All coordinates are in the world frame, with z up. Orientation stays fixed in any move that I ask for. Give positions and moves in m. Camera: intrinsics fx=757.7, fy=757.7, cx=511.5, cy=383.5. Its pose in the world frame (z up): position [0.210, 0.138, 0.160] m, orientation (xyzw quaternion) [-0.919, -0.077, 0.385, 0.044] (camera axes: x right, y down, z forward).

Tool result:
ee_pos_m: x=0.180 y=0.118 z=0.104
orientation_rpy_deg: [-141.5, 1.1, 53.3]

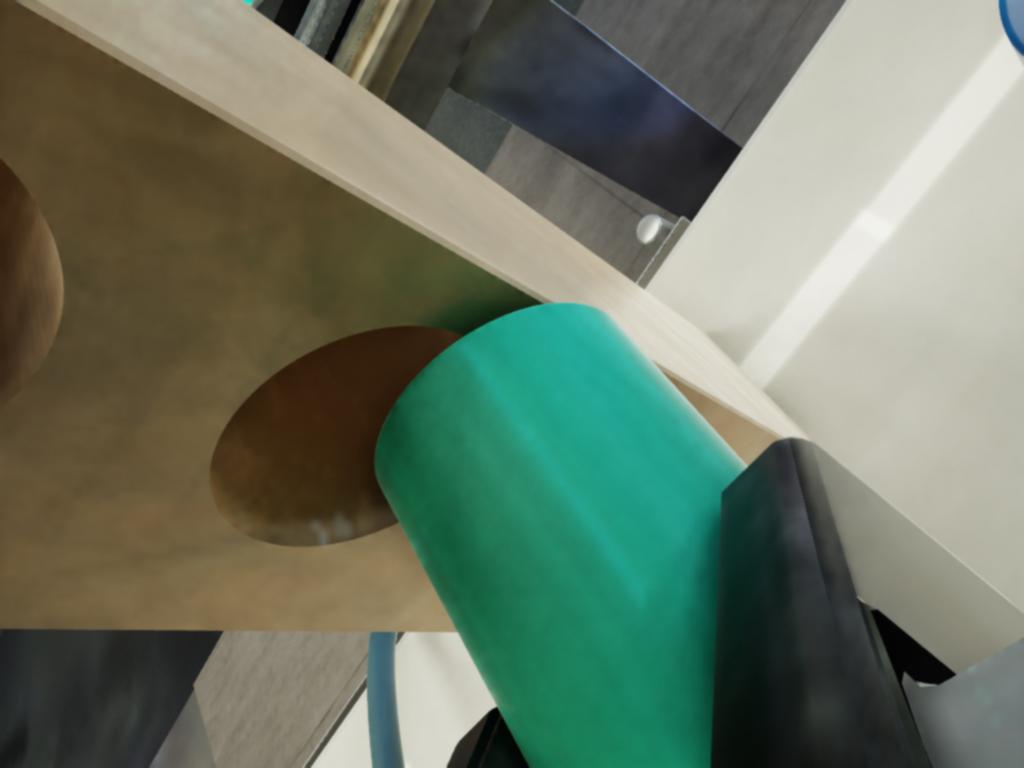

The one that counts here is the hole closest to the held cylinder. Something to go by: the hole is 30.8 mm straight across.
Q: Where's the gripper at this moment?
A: x=0.180 y=0.118 z=0.104
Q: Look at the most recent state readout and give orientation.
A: [-141.5, 1.1, 53.3]
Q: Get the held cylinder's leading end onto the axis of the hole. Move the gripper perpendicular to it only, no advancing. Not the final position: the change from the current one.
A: x=-0.005 y=-0.008 z=0.011
